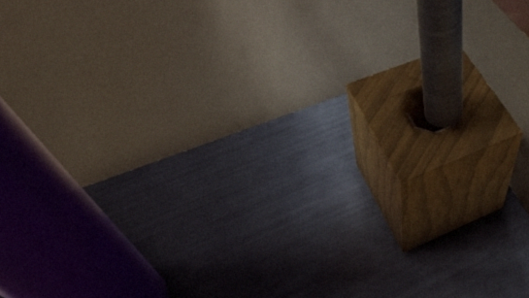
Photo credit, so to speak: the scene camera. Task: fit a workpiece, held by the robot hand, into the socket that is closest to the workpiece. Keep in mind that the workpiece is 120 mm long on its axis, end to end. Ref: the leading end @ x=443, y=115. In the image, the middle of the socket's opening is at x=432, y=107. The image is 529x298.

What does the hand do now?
Swing the workpiece's top 5° to the right and 6° nearer to the camera, pivoting on its leading end. Shift the workpiece 2.6 mm to the left and 2.8 mm further from the camera. Then slide it straight in.

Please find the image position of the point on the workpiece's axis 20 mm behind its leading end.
x=440, y=44

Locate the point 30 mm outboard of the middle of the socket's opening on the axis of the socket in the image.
x=438, y=5

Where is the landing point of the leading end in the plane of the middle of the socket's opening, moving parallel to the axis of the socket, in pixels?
x=443, y=118
